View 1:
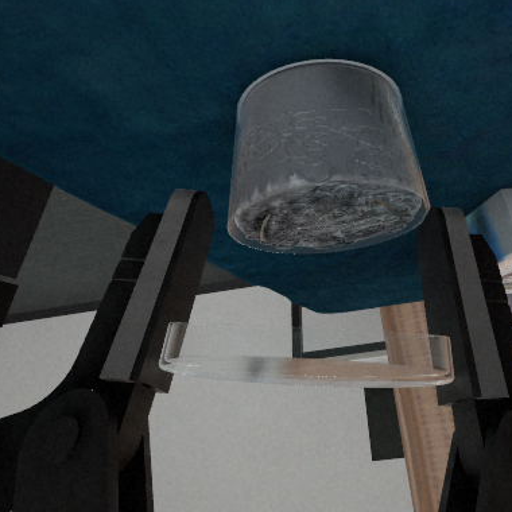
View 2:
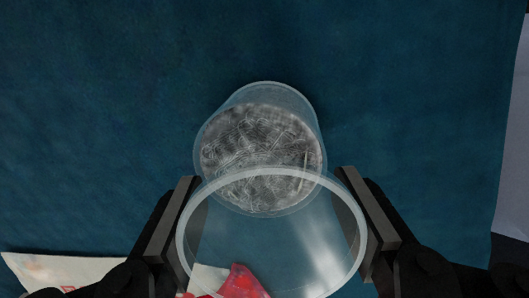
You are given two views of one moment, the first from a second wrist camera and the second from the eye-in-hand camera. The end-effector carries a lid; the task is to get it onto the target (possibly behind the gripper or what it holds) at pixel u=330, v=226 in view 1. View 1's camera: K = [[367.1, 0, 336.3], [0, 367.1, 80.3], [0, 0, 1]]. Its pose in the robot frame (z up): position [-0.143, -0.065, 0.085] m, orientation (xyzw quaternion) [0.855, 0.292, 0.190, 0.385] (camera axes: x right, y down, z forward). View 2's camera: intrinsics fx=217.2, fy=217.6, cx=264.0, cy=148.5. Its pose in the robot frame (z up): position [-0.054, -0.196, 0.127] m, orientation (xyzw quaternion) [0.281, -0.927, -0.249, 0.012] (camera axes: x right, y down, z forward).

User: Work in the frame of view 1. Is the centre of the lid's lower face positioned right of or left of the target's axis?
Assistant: left
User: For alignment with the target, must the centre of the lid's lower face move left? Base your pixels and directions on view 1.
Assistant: no
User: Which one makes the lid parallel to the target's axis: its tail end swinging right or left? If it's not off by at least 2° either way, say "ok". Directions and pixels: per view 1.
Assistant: right
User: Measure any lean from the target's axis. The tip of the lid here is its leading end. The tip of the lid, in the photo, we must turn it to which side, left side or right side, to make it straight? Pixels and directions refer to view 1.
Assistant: left
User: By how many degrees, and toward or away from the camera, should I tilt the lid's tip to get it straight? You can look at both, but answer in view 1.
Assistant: 4.5 degrees, away from the camera.
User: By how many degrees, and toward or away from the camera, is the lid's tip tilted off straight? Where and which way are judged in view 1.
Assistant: 4.5 degrees, toward the camera.
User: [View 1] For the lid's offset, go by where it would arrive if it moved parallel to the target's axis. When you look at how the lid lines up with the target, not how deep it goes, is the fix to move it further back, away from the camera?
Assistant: Yes
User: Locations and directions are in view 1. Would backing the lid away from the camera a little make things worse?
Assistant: No
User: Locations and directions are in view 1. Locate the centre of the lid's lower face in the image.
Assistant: [310, 330]
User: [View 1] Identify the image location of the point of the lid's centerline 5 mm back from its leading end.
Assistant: [308, 358]
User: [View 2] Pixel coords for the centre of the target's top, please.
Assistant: [257, 168]
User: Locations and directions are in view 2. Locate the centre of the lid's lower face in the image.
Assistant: [270, 234]
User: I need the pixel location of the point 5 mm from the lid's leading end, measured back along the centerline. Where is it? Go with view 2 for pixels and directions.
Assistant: [271, 246]
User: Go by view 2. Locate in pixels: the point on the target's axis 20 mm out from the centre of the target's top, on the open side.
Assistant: [249, 200]
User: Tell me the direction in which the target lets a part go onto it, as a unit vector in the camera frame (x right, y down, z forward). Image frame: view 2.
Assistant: [0.12, -0.47, 0.88]
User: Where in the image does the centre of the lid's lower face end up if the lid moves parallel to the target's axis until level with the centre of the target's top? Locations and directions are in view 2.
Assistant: [276, 188]
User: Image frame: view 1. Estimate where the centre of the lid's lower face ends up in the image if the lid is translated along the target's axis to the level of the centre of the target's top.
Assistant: [305, 216]
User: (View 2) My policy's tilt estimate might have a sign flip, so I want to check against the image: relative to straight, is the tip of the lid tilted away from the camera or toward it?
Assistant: The tip is tilted away from the camera.
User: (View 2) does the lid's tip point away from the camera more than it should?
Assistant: yes
